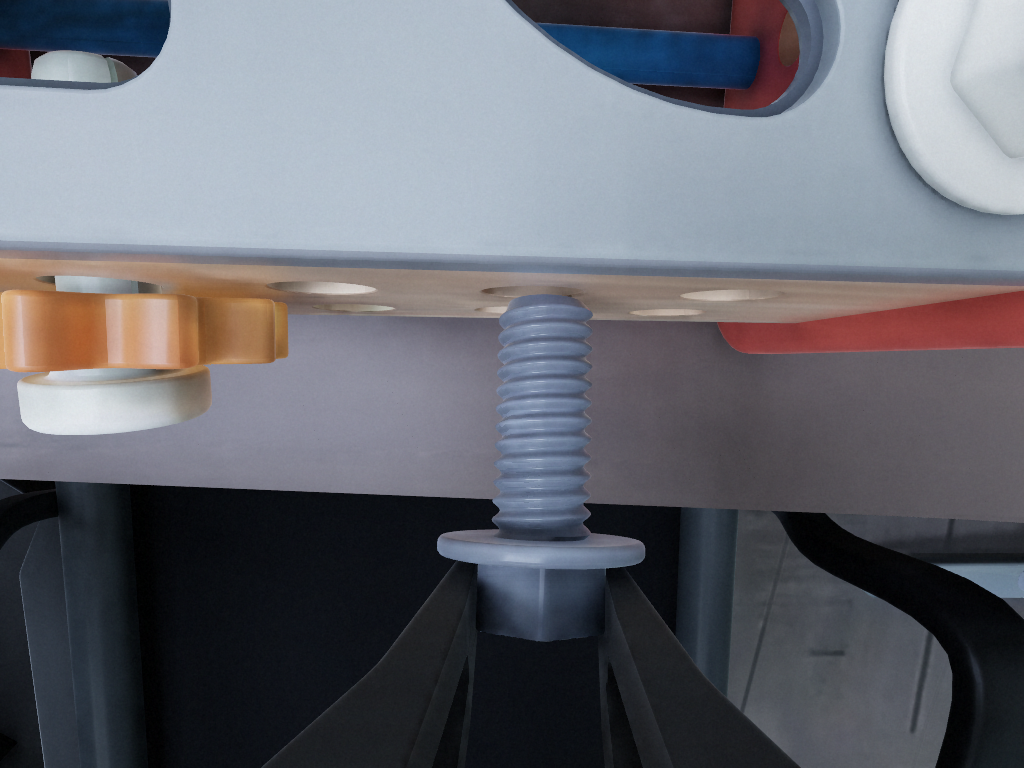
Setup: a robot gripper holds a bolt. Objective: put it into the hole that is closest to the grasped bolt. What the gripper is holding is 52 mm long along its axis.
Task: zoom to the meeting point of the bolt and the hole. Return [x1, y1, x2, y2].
[360, 270, 810, 720]
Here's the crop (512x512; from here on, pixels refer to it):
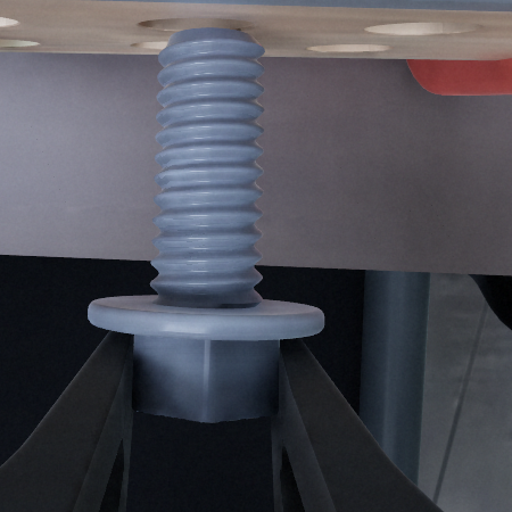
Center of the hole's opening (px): (196, 24)
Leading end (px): (214, 39)
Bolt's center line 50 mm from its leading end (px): (206, 388)
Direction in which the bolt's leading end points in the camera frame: [0.03, -0.99, 0.15]
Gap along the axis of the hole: 2.2 mm
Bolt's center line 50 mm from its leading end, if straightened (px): (211, 372)
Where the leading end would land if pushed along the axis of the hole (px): (215, 24)

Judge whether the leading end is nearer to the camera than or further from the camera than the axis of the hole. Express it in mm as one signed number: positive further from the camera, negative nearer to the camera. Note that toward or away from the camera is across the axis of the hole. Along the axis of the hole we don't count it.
0.0

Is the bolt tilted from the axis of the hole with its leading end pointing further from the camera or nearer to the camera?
Further

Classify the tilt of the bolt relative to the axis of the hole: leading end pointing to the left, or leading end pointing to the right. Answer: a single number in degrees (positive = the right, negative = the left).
1
